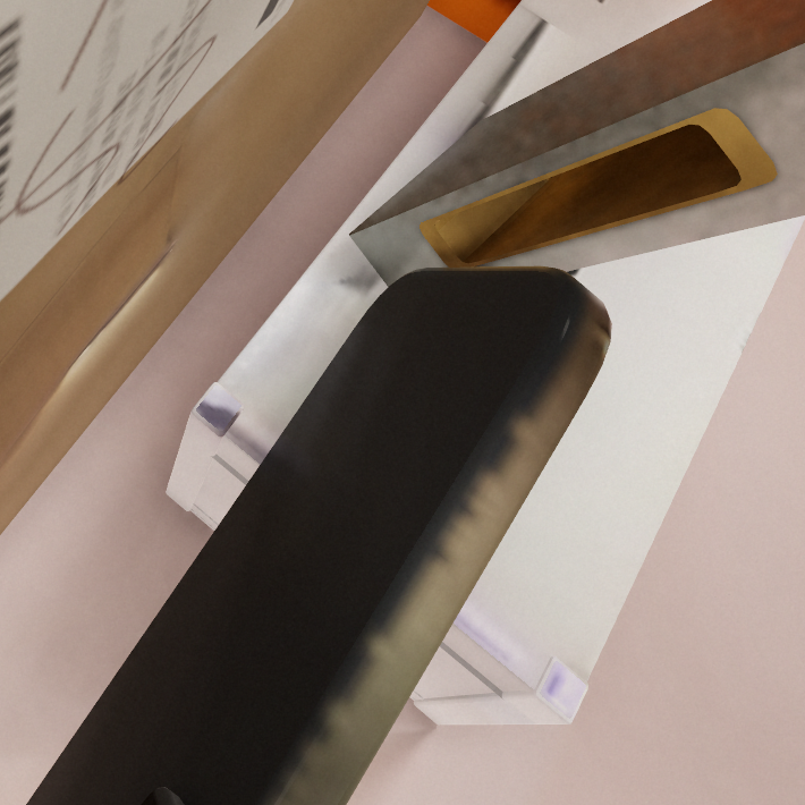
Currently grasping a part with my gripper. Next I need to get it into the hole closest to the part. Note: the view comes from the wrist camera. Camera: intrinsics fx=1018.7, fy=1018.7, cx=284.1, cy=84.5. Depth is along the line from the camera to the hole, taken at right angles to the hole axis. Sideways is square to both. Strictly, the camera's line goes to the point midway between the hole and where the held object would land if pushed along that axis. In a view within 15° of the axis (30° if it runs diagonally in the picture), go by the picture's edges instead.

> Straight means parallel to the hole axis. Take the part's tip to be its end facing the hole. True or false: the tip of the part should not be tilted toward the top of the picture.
True
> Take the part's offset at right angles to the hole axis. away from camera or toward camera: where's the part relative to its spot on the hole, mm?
away from camera, 14 mm
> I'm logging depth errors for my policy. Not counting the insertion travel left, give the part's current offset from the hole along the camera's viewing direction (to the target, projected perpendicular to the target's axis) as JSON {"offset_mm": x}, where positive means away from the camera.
{"offset_mm": 14}
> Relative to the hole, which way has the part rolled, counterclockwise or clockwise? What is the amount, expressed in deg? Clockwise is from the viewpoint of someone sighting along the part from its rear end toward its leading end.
clockwise, 2.3 degrees
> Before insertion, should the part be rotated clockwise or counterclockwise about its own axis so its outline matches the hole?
counterclockwise
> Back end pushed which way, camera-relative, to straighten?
Toward the camera.
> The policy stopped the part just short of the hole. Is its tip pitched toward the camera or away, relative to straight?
Its tip is pitched toward the camera.
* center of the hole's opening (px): (558, 207)
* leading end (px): (496, 279)
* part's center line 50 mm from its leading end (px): (339, 523)
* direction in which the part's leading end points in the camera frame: [0.59, -0.75, 0.31]
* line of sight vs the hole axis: 55.3 degrees
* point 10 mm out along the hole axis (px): (523, 241)
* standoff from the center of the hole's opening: 11 mm
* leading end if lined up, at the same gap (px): (521, 243)
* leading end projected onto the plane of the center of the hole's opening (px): (532, 244)
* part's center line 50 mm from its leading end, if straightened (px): (301, 473)
